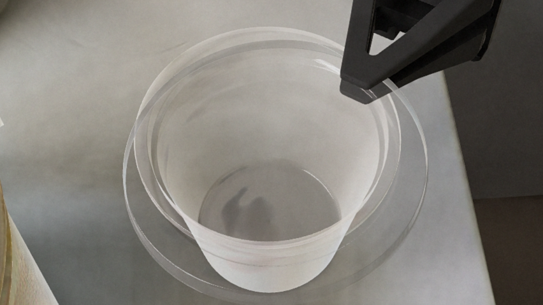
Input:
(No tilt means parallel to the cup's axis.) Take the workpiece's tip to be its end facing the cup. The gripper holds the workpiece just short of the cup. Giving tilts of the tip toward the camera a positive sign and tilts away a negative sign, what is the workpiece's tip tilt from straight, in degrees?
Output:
+4°
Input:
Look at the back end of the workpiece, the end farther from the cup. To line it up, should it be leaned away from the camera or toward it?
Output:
Toward it
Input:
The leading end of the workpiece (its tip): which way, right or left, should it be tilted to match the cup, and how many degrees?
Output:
Left, 4°
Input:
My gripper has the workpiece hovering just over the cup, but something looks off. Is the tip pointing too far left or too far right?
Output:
Too far right.
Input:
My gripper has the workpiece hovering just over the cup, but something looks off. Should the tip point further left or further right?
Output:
Further left.
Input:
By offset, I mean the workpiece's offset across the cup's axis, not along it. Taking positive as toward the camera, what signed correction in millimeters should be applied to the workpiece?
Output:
-22.4 mm
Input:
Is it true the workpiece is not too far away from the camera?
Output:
Yes
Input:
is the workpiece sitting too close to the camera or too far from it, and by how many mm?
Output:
too close to the camera, 22.4 mm
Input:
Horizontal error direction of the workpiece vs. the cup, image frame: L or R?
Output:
R
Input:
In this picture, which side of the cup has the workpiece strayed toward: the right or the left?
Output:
It has strayed toward the right.
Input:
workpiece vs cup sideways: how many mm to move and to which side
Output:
3.0 mm, left
